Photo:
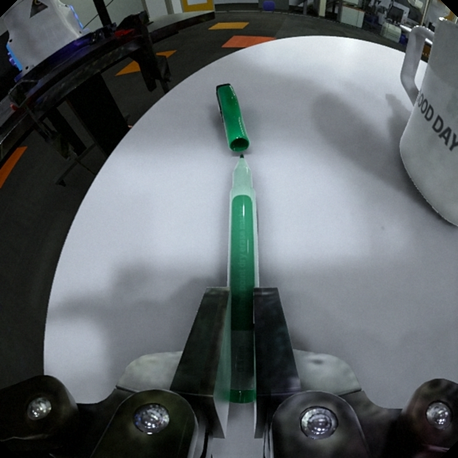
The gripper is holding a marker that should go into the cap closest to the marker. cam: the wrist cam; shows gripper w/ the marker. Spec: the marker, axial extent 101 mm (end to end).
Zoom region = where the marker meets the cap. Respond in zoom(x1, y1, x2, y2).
zoom(200, 130, 300, 230)
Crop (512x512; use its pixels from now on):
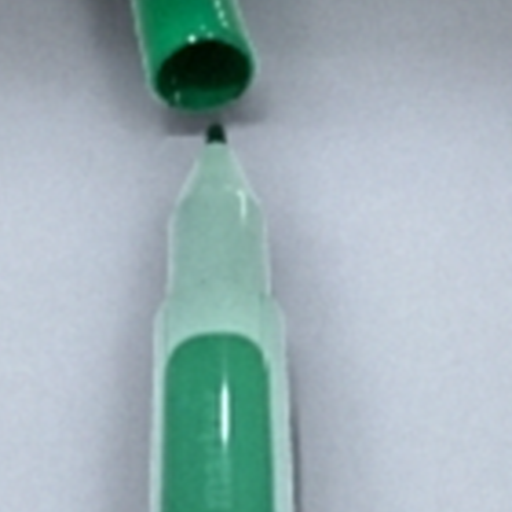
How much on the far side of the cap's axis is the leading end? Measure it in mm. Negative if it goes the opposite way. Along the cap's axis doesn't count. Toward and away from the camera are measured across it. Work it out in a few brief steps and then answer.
Leading end at [215, 118], cap at [203, 75]
Gap along the axis ≈ 3.1 mm
Pushed straight in, it lands at [209, 96]
Its miss has a component of 21.3 px away from the camera
Scale that way ≈ 7.21 px/mm
Offset = 21.3 / 7.21 = 3.0 mm
Answer: 3.0
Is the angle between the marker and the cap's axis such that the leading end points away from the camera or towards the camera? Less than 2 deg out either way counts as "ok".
away
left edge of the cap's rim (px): [157, 88]
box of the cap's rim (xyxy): [156, 40, 249, 108]
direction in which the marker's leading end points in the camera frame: [0.02, -0.87, 0.49]
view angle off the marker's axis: 40 deg
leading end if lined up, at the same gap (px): [209, 98]
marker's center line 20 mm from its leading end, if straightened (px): [261, 287]
